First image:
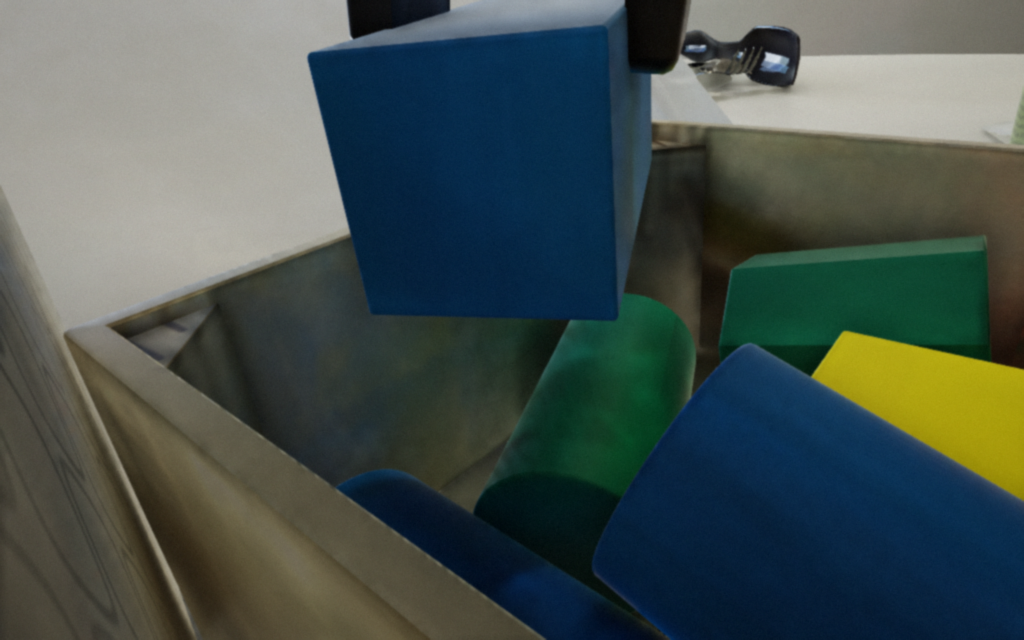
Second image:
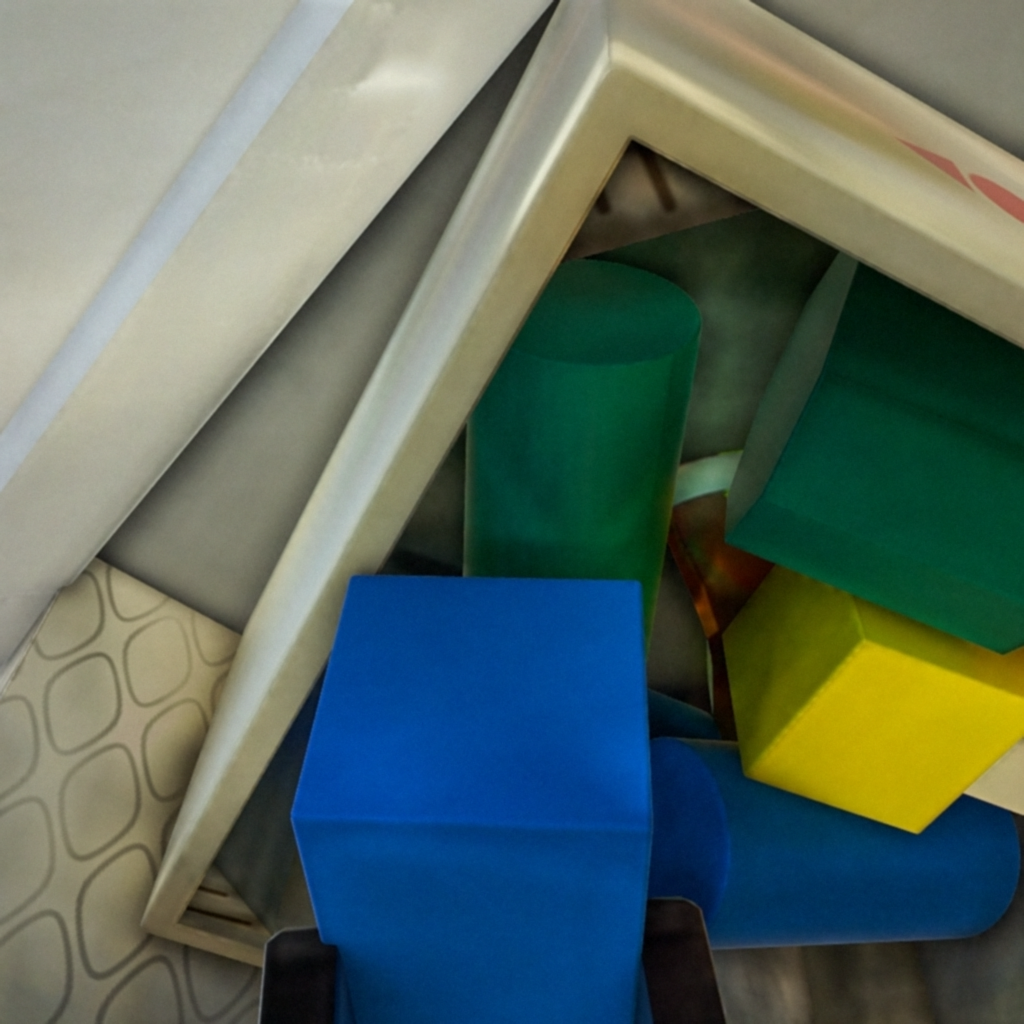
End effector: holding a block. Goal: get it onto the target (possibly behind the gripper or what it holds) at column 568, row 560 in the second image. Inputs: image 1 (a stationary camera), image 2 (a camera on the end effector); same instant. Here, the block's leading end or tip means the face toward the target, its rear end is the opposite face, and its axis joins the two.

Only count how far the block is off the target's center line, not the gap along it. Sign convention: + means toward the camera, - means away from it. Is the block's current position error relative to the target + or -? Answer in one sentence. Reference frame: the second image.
The error is -.
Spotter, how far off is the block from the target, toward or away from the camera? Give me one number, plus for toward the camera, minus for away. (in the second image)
-7 mm
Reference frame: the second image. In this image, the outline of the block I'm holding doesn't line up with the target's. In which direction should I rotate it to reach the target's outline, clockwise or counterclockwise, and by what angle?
Clockwise, 3.7°.
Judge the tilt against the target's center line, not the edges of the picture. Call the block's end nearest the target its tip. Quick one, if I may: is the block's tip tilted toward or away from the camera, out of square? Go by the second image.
Toward
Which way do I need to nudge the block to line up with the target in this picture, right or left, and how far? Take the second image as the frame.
Right, 7 mm
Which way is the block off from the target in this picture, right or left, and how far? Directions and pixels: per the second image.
Left, 7 mm
